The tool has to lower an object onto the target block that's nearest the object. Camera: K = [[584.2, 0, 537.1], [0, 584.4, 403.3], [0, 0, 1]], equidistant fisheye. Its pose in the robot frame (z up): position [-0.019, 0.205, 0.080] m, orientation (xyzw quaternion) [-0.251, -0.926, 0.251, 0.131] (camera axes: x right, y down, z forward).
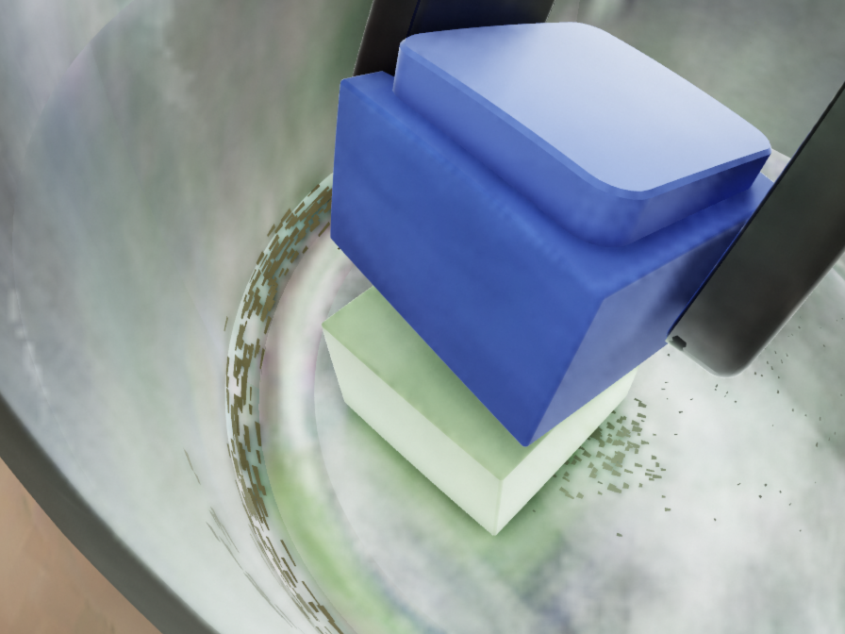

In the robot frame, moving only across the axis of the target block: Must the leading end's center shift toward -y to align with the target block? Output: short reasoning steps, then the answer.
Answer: Move to the right ≈ -3.6 mm, along [-0.81, 0.58, 0.00]
Move further from the camera ≈ 2.4 mm, along [-0.58, -0.81, 0.00]
y: -3.6 × 0.58 + 2.4 × -0.81 = -4.0 mm
Answer: Yes
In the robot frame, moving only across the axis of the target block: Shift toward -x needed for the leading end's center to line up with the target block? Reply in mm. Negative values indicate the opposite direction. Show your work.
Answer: Move to the right ≈ -3.6 mm, along [-0.81, 0.58, 0.00]
Move further from the camera ≈ 2.4 mm, along [-0.58, -0.81, 0.00]
x: -3.6 × -0.81 + 2.4 × -0.58 = 1.5 mm
Answer: -1.5
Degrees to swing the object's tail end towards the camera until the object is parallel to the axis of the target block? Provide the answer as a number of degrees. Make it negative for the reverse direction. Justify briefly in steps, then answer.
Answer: If it were straight, the object would be seen about 45° from end-on
It's seen about 49° from end-on
Its tail end leans 49 - 45 = 4° further from the camera, so its leading end points nearer to the camera
Answer: 4
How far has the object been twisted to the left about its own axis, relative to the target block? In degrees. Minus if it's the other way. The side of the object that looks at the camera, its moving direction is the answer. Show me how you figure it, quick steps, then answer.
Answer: Across its leading end, its midline runs from (441, 196) to (632, 371)
Matched to the target block, that would run from (431, 200) to (641, 363)
So it's rolled about 6° to the left
Answer: 6
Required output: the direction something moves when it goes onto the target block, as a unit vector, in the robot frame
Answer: [0.00, 0.00, -1.00]
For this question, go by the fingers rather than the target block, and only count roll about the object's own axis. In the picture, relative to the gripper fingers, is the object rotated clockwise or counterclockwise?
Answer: It's rotated clockwise.
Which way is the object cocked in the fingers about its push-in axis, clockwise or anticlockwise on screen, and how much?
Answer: clockwise, 10°
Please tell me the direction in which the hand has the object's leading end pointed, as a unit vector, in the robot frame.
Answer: [0.15, -0.04, -0.99]
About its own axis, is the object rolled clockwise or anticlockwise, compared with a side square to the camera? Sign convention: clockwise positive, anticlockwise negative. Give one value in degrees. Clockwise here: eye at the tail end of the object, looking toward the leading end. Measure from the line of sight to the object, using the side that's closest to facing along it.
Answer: 33
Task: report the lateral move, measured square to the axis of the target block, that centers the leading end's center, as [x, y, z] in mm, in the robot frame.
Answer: [1.5, -4.1, 0.0]
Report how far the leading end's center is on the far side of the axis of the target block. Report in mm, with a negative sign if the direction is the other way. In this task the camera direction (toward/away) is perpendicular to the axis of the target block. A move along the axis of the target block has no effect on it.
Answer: -2.4
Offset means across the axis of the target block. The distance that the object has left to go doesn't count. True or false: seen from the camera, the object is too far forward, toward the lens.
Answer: True
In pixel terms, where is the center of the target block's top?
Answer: (492, 318)
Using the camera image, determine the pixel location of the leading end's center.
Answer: (528, 274)
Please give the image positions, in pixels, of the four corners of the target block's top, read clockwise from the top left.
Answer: (317, 320), (487, 206), (661, 320), (501, 481)
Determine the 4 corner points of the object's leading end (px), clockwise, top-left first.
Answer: (328, 238), (532, 167), (708, 315), (523, 450)
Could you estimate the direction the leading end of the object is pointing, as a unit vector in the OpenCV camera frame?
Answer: [-0.27, 0.55, 0.79]
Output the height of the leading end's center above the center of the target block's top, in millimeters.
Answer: 11.0 mm
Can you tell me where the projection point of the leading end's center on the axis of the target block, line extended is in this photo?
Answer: (498, 255)
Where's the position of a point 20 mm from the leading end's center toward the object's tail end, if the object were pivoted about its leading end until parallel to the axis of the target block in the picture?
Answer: (553, 116)
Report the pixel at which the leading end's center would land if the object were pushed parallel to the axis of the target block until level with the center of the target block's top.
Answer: (519, 336)
